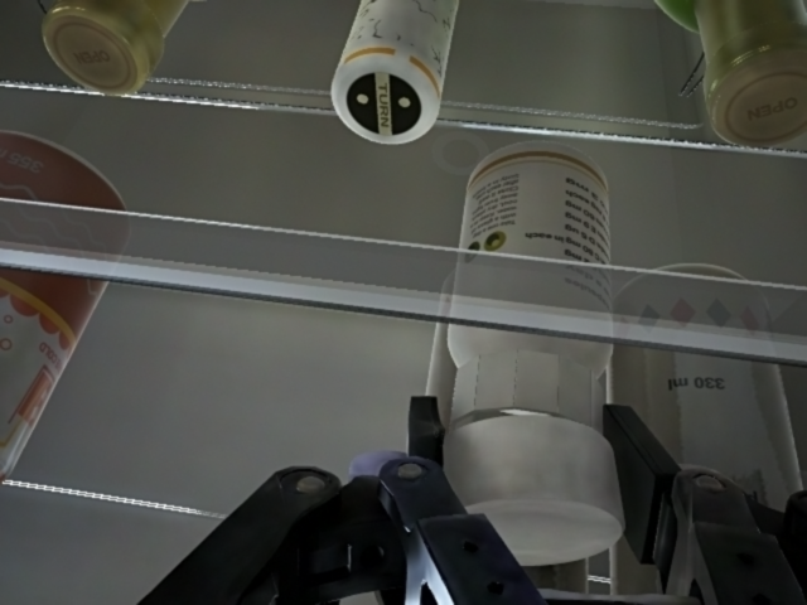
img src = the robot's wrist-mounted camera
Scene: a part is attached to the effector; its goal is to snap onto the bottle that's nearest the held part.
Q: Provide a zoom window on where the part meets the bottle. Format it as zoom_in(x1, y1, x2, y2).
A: zoom_in(300, 285, 620, 605)
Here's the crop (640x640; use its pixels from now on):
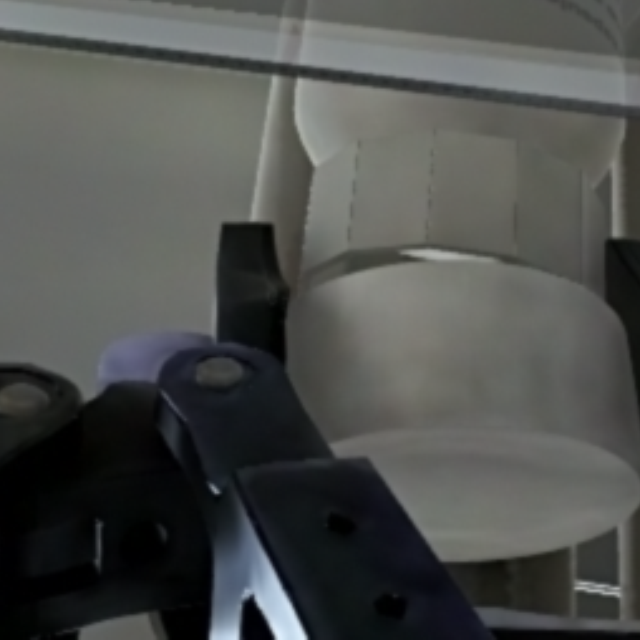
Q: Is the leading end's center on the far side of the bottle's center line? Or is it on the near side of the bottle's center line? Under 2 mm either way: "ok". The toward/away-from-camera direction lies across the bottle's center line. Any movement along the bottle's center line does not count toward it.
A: ok
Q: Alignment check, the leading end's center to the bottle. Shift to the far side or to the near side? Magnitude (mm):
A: 0.1 mm to the far side
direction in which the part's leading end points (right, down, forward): [0.04, -0.76, 0.65]
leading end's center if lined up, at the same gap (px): (442, 350)
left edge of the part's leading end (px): (260, 352)
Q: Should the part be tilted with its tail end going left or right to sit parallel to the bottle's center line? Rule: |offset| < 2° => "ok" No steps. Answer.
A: left
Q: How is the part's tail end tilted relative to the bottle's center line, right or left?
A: right
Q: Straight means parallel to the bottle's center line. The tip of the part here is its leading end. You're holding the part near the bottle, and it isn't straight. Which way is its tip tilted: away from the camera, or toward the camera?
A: away
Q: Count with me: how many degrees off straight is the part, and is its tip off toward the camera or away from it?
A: 6 degrees, away from the camera.
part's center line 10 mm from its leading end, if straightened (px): (434, 430)
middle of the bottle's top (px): (445, 312)
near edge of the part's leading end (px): (442, 257)
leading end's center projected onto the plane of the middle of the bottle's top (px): (442, 311)
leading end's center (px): (439, 350)
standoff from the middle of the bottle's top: 5.0 mm
